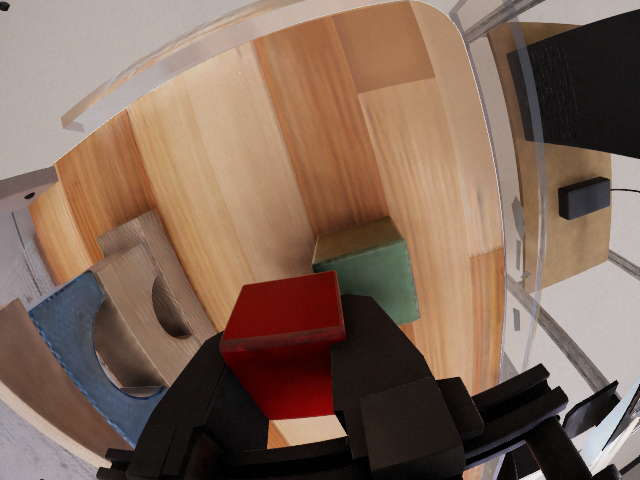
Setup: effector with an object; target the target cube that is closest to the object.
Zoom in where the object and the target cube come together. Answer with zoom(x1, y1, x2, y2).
zoom(120, 120, 460, 460)
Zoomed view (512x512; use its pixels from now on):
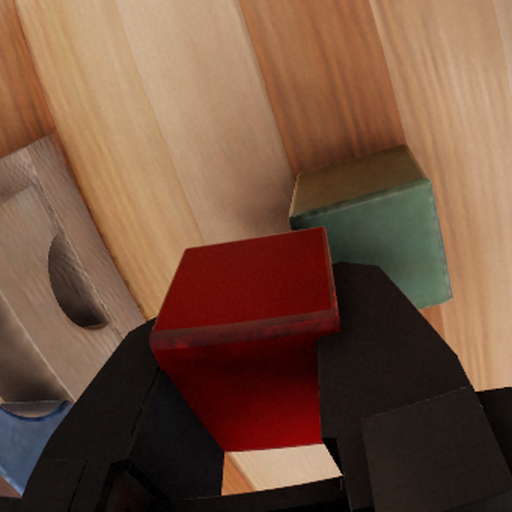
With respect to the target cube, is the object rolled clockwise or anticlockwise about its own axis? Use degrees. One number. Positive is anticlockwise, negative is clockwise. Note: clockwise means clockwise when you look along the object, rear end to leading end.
-7
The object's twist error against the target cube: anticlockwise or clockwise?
The twist error is clockwise.
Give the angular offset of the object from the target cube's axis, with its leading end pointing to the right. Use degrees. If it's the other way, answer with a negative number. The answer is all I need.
-4
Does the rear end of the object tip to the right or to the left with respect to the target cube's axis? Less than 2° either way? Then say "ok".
Right
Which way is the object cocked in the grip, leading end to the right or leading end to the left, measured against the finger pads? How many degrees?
Right, 1°
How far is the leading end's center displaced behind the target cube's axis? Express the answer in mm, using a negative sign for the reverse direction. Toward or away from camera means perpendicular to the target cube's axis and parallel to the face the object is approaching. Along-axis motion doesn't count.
+7.0
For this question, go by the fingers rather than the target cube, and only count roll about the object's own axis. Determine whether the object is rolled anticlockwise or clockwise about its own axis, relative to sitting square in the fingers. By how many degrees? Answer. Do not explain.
Clockwise, 8°
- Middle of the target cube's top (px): [376, 264]
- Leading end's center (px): [269, 296]
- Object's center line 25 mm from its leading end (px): [262, 382]
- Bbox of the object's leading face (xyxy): [184, 222, 345, 355]
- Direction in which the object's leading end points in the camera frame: [-0.01, -0.35, 0.94]
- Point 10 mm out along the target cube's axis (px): [381, 291]
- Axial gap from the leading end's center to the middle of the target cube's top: 2.6 mm
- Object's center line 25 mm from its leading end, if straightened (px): [251, 381]
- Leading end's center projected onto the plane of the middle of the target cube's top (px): [270, 289]
